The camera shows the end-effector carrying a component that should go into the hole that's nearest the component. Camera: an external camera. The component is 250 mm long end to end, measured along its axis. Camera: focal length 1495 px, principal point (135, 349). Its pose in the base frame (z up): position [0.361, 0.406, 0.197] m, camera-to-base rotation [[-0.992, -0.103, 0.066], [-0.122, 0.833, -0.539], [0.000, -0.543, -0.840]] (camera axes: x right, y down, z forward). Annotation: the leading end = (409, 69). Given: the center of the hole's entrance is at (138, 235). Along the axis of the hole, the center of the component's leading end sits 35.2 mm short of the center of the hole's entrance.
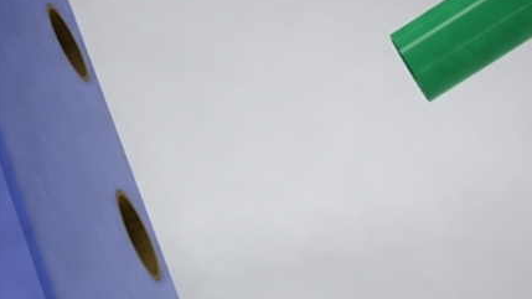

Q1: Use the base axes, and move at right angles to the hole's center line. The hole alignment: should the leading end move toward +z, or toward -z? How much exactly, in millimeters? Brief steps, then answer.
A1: Move toward the bottom of the picture ≈ 3.5 mm, along [-0.52, 0.65, -0.55]
Move further from the camera ≈ 1.7 mm, along [-0.10, -0.69, -0.72]
z: 3.5 × -0.55 + 1.7 × -0.72 = -3.1 mm
=> -z, 3.1 mm

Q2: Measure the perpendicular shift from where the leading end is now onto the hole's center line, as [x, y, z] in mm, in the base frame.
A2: [-2.0, 1.1, -3.2]

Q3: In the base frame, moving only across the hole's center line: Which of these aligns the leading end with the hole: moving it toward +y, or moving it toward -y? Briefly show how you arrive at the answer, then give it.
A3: Move toward the bottom of the picture ≈ 3.5 mm, along [-0.52, 0.65, -0.55]
Move further from the camera ≈ 1.7 mm, along [-0.10, -0.69, -0.72]
y: 3.5 × 0.65 + 1.7 × -0.69 = 1.1 mm
=> +y

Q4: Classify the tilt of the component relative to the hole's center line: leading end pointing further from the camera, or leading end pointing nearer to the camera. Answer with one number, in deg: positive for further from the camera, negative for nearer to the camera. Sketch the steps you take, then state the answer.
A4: If it were straight, the component would be seen about 90° from end-on
It's seen about 92° from end-on
Its rear end leans 92 - 90 = 2° further from the camera, so its leading end points nearer to the camera
=> -2

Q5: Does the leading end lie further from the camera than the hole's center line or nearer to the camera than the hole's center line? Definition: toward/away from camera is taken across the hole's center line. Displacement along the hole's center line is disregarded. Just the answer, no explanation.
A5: nearer

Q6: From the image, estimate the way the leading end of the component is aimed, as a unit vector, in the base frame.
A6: [0.80, 0.41, -0.45]
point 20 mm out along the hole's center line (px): (296, 159)
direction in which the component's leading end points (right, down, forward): [-0.84, 0.50, 0.21]
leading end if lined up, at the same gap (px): (422, 98)
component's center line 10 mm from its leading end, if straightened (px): (496, 26)
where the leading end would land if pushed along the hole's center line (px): (122, 208)
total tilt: 6°
